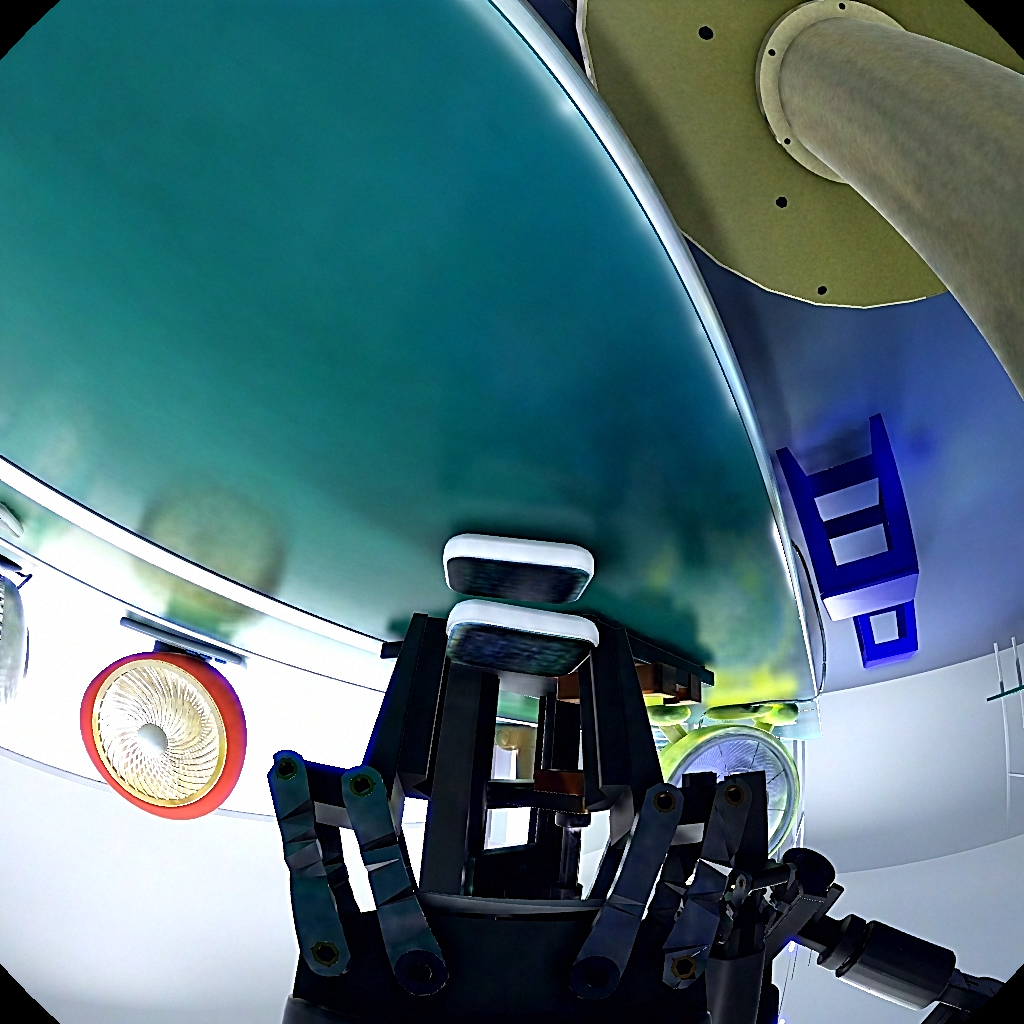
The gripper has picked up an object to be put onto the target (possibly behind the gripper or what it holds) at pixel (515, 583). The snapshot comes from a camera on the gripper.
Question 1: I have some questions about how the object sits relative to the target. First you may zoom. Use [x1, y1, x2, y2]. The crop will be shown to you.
[370, 460, 630, 720]
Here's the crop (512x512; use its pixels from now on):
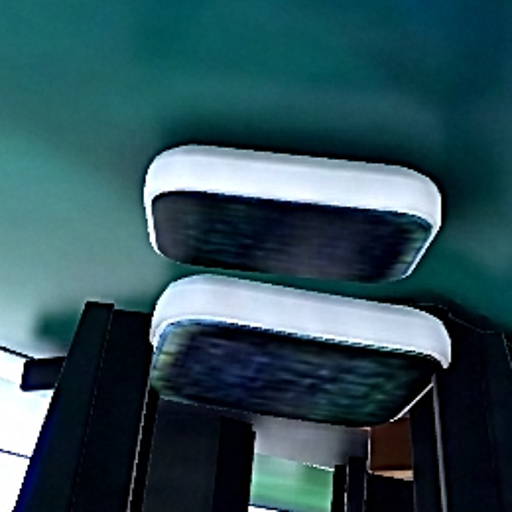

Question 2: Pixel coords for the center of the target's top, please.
[286, 244]

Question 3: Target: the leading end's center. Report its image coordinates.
[291, 324]

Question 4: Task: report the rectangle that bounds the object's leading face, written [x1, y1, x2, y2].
[160, 260, 438, 374]

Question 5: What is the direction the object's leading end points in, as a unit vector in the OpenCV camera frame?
[0.06, -0.76, 0.64]

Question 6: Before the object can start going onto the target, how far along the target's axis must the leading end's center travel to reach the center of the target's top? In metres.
0.012 m

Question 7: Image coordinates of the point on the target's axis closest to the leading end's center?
[281, 312]

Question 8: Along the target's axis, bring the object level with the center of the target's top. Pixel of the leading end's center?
[297, 258]

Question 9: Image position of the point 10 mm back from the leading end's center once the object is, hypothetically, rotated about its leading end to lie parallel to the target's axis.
[287, 381]

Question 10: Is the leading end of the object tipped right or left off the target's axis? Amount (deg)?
1° left

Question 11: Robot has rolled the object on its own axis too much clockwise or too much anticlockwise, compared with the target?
clockwise

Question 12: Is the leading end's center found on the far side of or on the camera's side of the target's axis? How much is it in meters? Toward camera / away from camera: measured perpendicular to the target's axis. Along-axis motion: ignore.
0.007 m to the far side

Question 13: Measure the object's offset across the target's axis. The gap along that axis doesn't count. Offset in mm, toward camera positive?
-7 mm

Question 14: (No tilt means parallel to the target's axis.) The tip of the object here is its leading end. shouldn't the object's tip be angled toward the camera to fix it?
yes

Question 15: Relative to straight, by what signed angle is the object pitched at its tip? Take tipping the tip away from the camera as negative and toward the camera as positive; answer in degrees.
-11°

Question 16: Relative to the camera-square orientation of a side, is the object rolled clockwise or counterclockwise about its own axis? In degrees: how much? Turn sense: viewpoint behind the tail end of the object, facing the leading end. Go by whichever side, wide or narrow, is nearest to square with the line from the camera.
13° clockwise

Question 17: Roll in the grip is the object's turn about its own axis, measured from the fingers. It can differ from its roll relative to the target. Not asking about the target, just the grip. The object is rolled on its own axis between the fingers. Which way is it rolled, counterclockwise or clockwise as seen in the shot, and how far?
Clockwise, 10°

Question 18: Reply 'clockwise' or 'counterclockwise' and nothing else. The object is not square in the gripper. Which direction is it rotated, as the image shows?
clockwise
